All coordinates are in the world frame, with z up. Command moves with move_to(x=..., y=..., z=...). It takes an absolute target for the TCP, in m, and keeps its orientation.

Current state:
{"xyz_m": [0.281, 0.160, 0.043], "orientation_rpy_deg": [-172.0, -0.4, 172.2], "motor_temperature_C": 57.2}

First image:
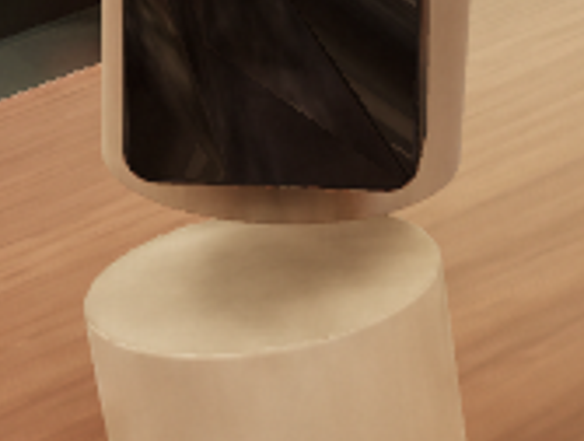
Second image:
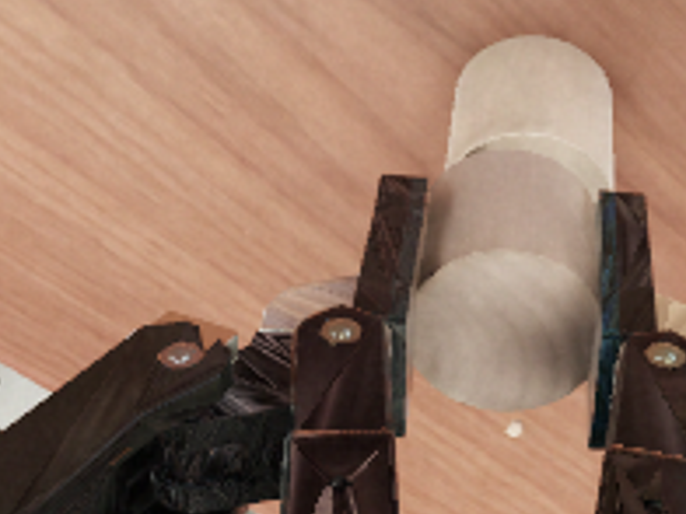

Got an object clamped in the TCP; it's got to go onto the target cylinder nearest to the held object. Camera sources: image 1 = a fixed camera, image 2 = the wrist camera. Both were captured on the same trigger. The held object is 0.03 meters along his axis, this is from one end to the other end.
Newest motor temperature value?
57.2 C
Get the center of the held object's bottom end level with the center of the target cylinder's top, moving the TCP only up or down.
move_to(x=0.281, y=0.160, z=0.034)
